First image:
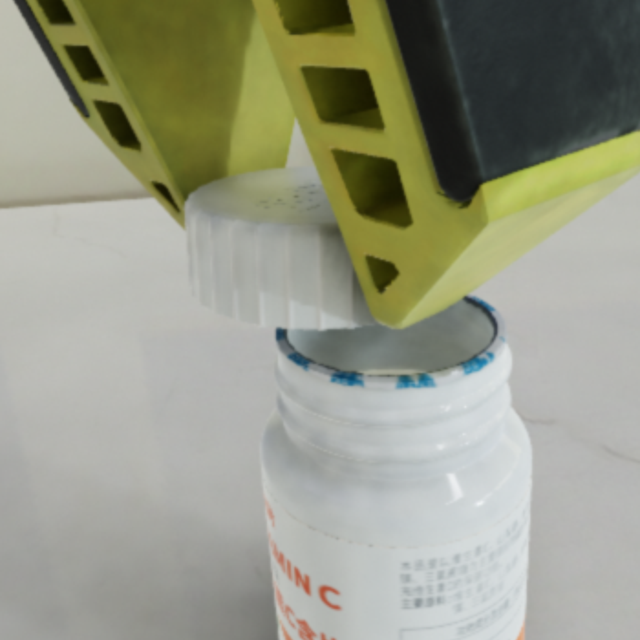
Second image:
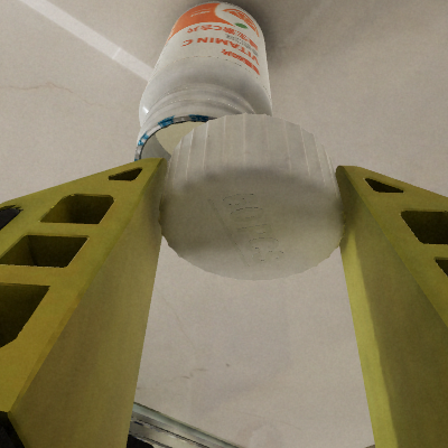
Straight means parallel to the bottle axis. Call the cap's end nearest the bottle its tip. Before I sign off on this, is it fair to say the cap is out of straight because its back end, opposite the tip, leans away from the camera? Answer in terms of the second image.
Yes

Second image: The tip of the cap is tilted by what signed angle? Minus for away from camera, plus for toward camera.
+3°

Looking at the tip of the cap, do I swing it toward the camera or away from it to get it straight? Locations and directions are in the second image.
Away

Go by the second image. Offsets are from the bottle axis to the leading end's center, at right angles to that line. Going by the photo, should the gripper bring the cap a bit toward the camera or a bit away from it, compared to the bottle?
A bit away from the camera, 3.5 mm.

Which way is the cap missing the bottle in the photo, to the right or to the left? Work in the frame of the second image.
It's missing it to the right.
